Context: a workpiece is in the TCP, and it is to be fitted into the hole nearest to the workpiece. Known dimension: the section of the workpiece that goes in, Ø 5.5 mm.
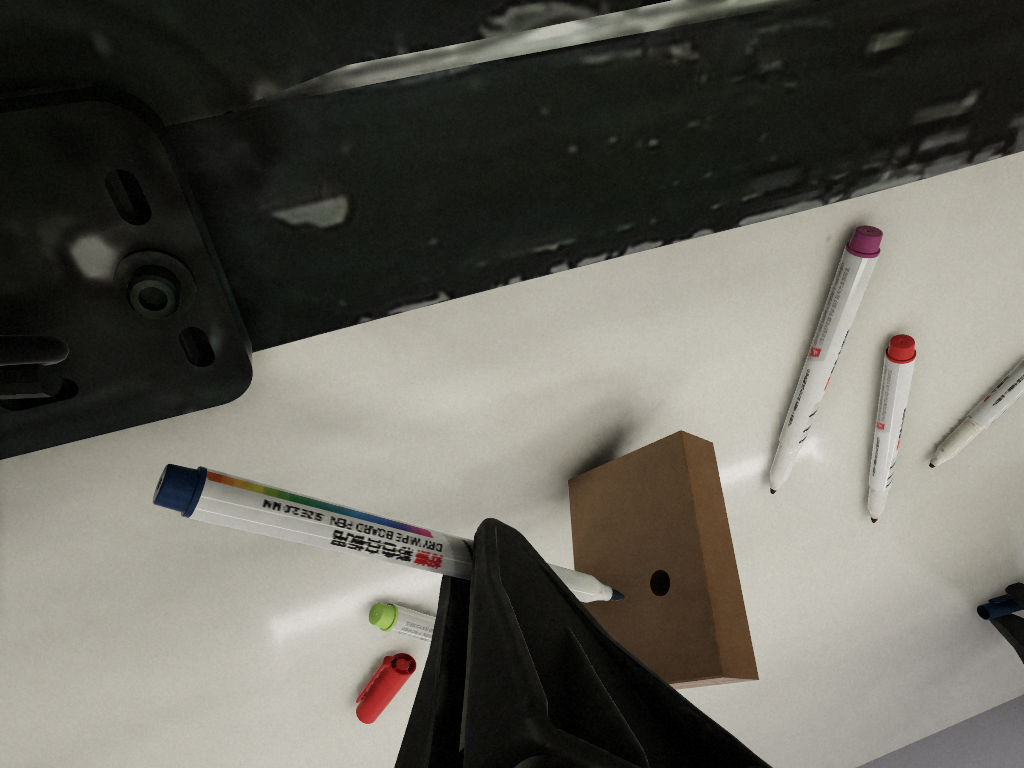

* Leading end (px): (623, 597)
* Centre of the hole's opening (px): (660, 583)
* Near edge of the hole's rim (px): (670, 584)
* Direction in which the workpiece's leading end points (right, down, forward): [0.80, 0.34, 0.50]
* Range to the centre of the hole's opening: 22.9 cm
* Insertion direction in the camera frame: [0.78, 0.29, 0.56]
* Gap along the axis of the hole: 14 mm
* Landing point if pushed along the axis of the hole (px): (653, 602)
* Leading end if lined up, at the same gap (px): (630, 577)
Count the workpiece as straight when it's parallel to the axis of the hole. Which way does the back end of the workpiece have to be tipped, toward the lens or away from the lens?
Toward the lens
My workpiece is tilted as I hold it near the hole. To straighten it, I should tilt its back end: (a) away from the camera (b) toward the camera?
b
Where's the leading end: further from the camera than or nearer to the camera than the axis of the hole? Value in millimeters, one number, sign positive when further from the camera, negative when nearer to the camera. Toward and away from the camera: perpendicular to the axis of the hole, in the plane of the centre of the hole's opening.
2
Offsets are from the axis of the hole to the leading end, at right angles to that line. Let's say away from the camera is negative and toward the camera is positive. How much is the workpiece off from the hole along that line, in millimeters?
-2 mm
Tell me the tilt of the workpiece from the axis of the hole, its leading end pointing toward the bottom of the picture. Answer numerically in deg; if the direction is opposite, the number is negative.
3
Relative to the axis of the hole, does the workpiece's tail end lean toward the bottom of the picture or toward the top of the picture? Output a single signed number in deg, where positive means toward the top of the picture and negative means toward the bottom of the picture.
3
